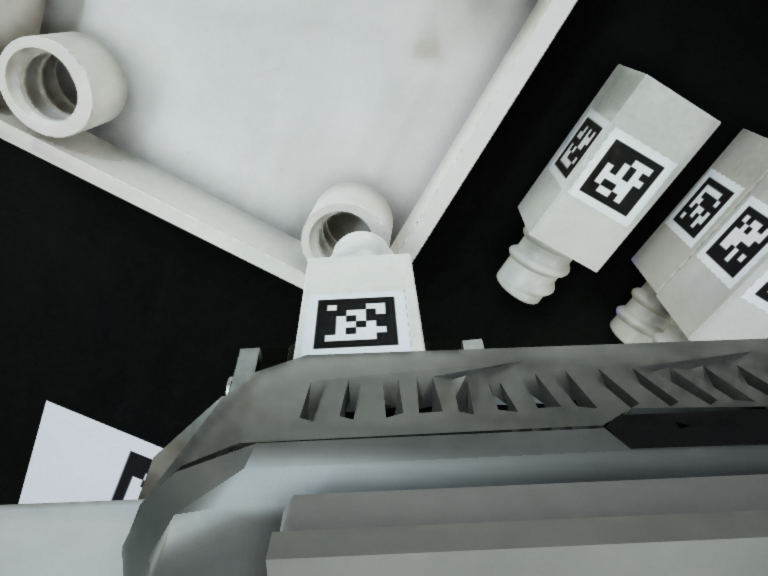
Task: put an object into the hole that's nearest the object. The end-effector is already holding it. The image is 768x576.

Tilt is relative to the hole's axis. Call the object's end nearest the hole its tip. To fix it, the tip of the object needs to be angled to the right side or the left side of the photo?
It needs to be angled to the right side.

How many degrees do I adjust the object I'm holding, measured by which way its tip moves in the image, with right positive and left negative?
8°

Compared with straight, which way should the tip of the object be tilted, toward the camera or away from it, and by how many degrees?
Away from the camera, 4°

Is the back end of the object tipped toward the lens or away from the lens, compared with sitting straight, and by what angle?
Away from the lens, 4°

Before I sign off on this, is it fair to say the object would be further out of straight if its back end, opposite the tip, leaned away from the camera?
Yes

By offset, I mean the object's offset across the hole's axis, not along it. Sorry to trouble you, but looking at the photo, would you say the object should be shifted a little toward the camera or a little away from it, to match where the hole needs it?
away

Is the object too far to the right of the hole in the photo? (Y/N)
Y

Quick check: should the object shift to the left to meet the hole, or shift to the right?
It should shift to the left.

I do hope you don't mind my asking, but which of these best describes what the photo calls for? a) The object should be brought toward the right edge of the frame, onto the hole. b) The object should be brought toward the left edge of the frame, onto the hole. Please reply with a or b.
b
